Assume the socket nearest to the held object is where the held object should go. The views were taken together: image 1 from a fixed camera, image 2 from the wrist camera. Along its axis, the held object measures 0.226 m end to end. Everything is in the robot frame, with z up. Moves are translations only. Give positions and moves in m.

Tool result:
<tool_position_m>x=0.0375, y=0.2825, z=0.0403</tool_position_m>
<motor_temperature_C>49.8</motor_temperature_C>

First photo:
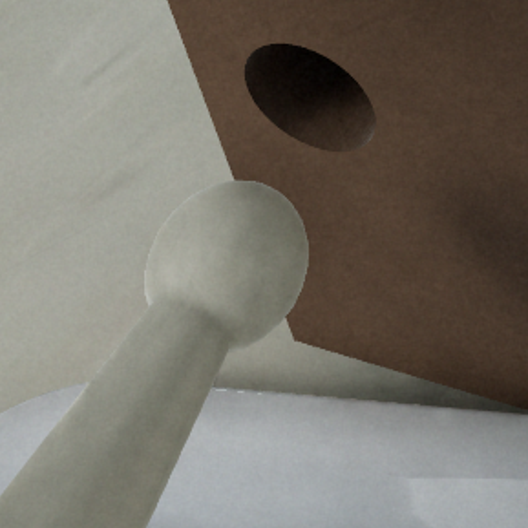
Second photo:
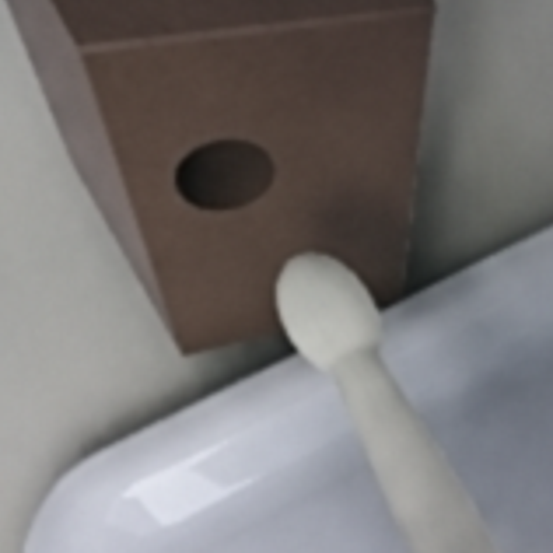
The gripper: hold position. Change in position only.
x=0.0000, y=0.0000, z=0.0000
